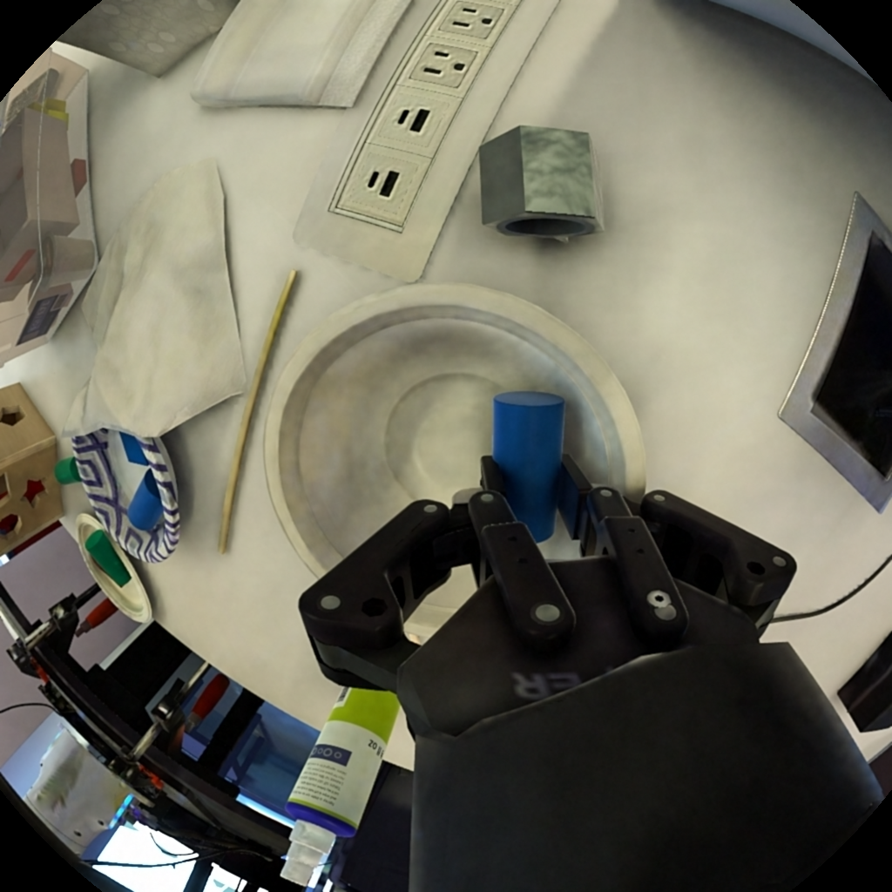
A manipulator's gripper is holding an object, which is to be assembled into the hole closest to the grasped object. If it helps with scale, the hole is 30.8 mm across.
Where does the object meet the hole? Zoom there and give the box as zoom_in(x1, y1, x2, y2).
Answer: zoom_in(250, 150, 740, 640)
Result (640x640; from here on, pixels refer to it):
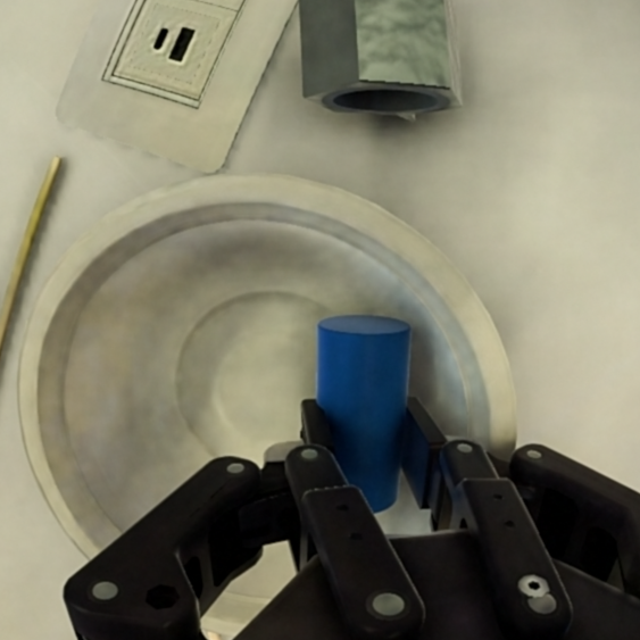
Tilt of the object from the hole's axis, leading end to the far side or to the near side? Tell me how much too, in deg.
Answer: Far side, 1°
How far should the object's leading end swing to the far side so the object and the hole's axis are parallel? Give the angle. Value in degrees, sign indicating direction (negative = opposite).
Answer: -1
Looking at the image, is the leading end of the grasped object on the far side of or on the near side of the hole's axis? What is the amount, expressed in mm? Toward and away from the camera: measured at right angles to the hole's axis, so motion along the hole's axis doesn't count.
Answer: Far side, 2.0 mm
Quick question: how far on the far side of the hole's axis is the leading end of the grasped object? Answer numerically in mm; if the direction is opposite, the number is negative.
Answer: 2.0
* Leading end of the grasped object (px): [364, 323]
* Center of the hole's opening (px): [385, 101]
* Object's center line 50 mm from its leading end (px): [358, 467]
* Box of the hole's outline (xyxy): [333, 89, 438, 111]
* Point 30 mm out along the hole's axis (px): [387, 200]
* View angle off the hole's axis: 77°
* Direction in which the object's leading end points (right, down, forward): [-0.03, -0.95, -0.33]
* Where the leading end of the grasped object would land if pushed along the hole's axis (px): [362, 102]
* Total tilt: 1°
